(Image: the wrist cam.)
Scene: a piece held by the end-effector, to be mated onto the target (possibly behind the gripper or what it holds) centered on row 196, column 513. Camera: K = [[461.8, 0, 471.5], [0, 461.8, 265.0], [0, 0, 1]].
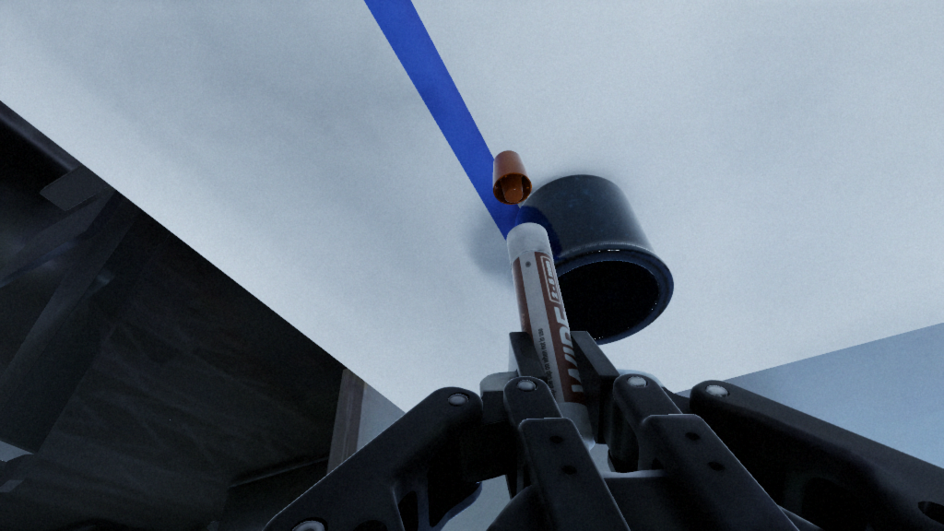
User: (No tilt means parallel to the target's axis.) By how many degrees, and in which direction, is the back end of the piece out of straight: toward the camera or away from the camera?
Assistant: 2°, away from the camera
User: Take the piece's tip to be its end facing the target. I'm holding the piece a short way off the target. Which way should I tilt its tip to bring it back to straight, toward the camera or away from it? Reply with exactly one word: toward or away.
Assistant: away
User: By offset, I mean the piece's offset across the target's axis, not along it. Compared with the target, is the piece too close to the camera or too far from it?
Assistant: Too far
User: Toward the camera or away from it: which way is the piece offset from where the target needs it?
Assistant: Away
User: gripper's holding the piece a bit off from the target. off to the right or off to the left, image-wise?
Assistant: to the right
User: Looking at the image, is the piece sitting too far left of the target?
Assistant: No
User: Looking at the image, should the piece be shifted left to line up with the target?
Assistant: Yes
